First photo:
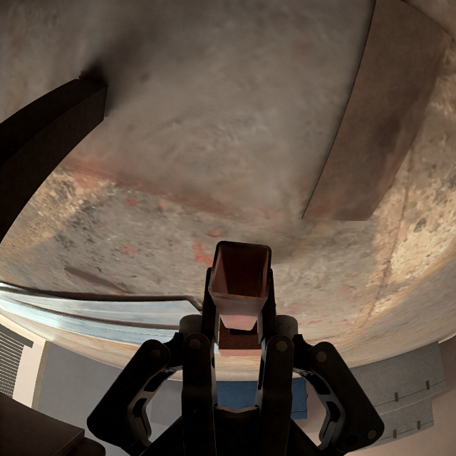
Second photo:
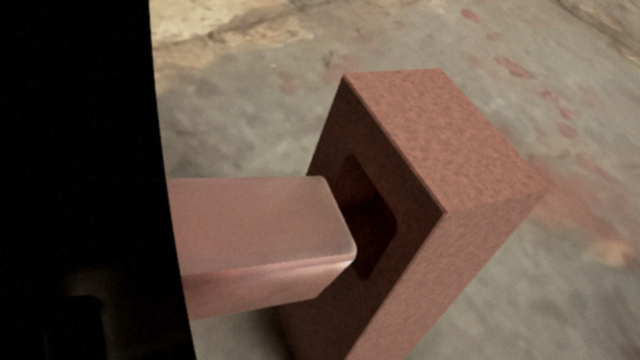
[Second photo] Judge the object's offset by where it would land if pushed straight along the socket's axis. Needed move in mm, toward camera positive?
-1.8 mm
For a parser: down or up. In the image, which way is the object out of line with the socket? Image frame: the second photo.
down
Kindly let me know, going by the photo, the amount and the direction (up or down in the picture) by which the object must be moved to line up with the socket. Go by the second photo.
Up, 2.7 mm
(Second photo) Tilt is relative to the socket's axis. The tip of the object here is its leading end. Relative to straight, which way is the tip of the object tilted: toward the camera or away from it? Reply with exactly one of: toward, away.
away
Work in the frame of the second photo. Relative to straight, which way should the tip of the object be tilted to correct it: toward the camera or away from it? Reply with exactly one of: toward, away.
toward
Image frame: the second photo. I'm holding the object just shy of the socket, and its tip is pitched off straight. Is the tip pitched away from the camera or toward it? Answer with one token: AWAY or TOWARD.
AWAY
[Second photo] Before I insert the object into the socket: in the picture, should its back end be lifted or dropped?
Dropped
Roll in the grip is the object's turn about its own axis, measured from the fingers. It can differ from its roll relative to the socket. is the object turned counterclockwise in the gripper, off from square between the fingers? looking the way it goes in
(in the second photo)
no
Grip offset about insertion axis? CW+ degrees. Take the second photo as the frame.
+6.4°
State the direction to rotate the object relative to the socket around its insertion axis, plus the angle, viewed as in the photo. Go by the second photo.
counterclockwise, 7.1°
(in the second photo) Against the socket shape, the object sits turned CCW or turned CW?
CW
